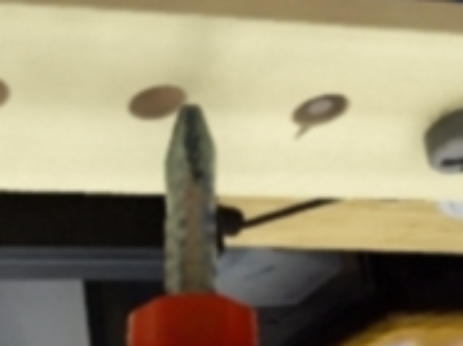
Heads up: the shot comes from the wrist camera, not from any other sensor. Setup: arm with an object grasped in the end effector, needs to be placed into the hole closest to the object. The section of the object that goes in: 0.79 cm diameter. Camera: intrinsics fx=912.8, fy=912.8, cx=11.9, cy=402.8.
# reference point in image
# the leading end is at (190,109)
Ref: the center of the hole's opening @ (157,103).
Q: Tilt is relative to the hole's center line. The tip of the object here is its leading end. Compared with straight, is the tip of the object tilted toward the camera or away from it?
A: The tip is tilted 9° away from the camera.
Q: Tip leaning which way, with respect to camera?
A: Away from the camera.
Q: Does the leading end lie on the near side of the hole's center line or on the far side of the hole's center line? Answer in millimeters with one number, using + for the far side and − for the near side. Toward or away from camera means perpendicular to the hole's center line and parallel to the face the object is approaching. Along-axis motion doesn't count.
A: -1.7
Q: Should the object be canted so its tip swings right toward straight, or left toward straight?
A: Left
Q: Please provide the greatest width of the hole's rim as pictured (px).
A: 56
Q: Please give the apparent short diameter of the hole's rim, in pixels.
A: 30
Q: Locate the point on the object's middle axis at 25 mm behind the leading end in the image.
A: (190,206)
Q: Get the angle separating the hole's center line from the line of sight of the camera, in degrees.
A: 58
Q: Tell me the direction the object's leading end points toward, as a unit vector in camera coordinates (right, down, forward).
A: [0.07, -0.93, 0.37]
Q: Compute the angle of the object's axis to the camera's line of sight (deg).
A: 50
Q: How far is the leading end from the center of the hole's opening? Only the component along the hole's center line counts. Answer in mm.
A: 4.1 mm
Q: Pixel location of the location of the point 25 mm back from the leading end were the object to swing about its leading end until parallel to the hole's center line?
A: (206,213)
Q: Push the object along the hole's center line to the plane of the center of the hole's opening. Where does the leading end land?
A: (187,92)
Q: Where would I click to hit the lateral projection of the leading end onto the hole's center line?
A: (159,119)
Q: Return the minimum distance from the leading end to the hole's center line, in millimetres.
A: 6.9
